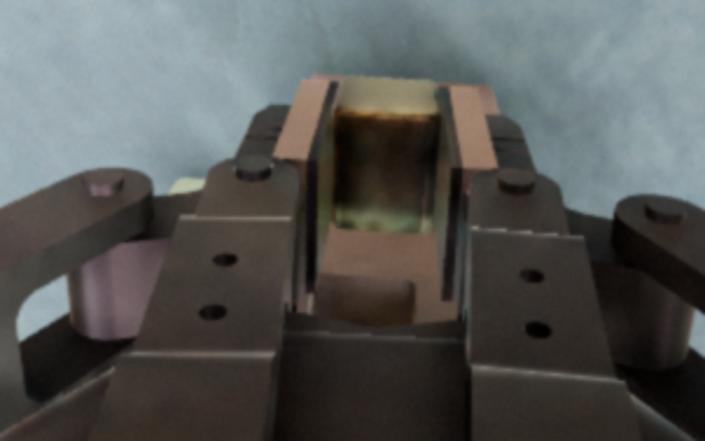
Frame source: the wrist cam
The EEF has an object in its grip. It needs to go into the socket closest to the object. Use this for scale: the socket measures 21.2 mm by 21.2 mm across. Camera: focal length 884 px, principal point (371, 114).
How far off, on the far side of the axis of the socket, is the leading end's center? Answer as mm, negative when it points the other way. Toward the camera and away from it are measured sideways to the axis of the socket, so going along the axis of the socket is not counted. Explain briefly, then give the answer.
Leading end at (382, 209), socket at (362, 304)
Gap along the axis ≈ 22.5 mm
Pushed straight in, it lands at (375, 313)
Its miss has a component of 7.3 px closer to the camera
Scale that way ≈ 2.9 px/mm
Offset = 7.3 / 2.9 = 2.5 mm
=> -2.5

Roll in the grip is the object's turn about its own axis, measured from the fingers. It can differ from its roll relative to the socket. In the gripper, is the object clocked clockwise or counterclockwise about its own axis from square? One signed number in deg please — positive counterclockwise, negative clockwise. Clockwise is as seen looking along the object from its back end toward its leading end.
-1

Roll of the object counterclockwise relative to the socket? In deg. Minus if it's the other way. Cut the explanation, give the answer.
-1

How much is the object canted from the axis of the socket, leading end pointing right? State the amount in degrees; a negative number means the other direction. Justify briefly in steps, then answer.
Leading end at (382, 209)
20 mm back along its center line: (388, 109)
If it were straight, that would be at (390, 108)
The difference has a component of 1.5 px left
At about 5.67 px/mm, that's 1.5 / 5.67 = 0.3 mm
Its back end leans asin(0.3 / 20) = 1° that way, so its leading end points right
=> 1

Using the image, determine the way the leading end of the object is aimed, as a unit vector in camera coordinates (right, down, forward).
[-0.04, 0.92, 0.38]

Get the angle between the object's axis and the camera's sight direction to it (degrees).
62°

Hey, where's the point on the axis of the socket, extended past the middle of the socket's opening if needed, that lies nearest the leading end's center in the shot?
(369, 202)
